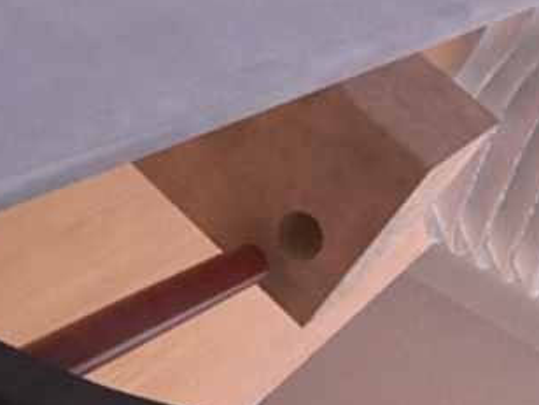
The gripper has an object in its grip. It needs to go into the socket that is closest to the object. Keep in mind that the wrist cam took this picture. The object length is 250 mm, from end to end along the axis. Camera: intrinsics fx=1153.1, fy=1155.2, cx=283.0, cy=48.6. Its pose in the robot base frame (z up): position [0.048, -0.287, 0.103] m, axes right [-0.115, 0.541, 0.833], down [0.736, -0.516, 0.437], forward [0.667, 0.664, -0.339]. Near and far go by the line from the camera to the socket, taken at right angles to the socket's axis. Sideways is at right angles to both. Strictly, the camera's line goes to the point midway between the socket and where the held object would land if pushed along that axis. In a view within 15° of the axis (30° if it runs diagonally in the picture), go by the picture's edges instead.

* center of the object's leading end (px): [249, 263]
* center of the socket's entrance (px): [300, 236]
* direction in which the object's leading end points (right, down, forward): [0.46, -0.08, 0.89]
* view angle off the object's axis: 32°
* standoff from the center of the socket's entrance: 2.4 mm
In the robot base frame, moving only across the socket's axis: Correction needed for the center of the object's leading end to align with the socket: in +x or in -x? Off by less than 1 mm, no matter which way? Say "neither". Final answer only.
-x
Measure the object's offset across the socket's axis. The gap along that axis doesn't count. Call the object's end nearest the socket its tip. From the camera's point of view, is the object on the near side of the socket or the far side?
The far side.
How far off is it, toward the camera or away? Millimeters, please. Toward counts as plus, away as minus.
-8.9 mm
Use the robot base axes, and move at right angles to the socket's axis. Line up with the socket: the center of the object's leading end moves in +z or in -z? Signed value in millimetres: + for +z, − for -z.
+5.2
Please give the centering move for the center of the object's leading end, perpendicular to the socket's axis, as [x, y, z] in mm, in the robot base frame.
[-6.5, 3.3, 5.2]
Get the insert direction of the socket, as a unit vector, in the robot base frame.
[0.45, 0.89, 0.00]
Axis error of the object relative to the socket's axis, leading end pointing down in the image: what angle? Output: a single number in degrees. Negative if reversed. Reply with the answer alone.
+3
